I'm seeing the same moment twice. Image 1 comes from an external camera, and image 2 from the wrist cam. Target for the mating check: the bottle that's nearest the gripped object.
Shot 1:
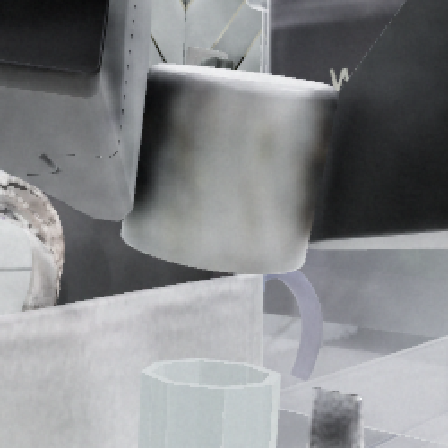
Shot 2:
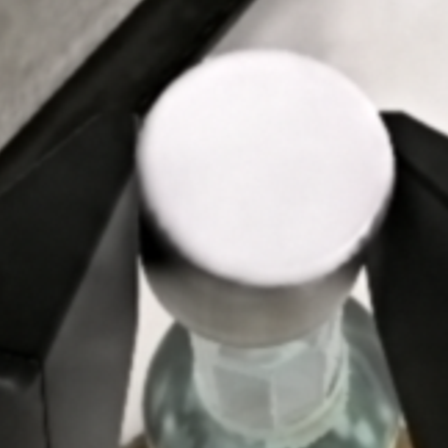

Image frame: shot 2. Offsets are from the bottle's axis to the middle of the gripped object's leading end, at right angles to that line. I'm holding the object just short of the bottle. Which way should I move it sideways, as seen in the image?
Right.
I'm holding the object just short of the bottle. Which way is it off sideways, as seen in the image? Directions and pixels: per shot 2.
Left.
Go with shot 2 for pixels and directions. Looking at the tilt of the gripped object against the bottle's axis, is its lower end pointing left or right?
Left
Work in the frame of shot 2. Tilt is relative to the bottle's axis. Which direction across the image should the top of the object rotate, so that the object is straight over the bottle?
Left
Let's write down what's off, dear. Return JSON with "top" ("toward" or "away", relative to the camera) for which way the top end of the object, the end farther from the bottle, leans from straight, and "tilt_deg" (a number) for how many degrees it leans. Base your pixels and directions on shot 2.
{"top": "toward", "tilt_deg": 10.0}
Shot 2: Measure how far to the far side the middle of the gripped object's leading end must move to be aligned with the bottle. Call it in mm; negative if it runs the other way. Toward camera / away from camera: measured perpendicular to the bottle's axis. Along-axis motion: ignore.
-0.1
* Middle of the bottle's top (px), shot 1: (210, 372)
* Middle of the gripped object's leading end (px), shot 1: (211, 247)
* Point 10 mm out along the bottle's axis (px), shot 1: (214, 296)
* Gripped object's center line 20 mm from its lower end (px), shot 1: (240, 84)
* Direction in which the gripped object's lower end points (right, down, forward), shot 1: [-0.11, 0.93, 0.35]
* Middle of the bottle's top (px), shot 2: (264, 308)
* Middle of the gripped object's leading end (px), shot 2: (251, 241)
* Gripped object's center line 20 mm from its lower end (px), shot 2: (265, 163)
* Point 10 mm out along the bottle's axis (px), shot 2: (261, 269)
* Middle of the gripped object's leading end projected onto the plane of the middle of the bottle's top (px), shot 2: (257, 308)
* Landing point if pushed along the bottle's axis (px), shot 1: (204, 372)
